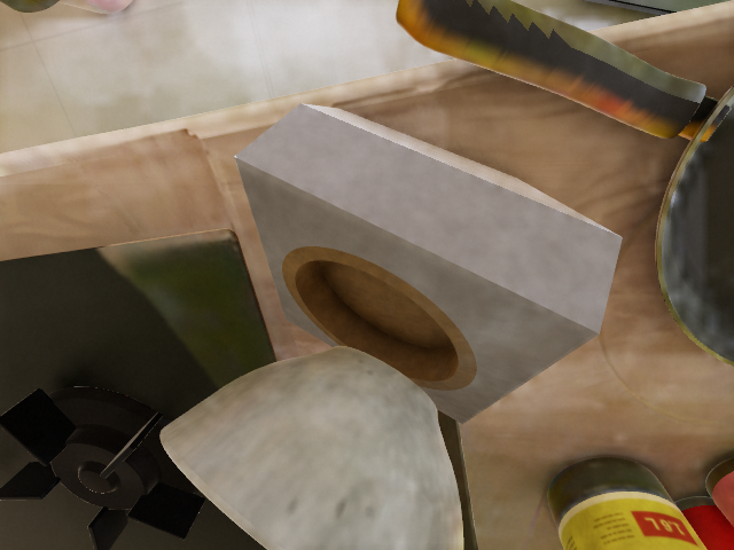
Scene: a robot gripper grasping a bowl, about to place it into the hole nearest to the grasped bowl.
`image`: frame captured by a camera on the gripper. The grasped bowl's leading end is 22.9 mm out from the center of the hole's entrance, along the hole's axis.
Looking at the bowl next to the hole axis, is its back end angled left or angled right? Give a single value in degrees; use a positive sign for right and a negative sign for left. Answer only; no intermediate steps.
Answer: 0
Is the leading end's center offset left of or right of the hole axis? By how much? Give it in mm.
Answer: Right, 16.8 mm
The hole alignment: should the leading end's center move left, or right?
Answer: Left
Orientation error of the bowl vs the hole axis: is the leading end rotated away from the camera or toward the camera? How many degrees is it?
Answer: Toward, 2°
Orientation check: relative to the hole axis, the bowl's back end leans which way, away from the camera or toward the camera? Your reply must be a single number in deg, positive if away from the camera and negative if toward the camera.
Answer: +2
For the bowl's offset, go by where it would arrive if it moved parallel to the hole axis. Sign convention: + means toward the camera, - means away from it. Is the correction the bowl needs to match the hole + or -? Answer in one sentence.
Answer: The correction is -.
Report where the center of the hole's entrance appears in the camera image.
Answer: (370, 326)
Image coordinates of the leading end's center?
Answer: (381, 381)
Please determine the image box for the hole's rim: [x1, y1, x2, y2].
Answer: [295, 260, 458, 381]
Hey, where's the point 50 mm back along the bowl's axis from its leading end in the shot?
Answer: (311, 505)
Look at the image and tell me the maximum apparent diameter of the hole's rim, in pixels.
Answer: 188 px
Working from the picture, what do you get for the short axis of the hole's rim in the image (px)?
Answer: 74 px
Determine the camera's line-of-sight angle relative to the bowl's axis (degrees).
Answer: 75°
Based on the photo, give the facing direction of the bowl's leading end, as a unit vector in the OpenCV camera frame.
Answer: [0.51, -0.73, 0.46]
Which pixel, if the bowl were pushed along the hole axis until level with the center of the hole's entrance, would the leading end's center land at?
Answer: (406, 337)
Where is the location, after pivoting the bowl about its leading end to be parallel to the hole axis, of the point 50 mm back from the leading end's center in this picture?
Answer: (311, 505)
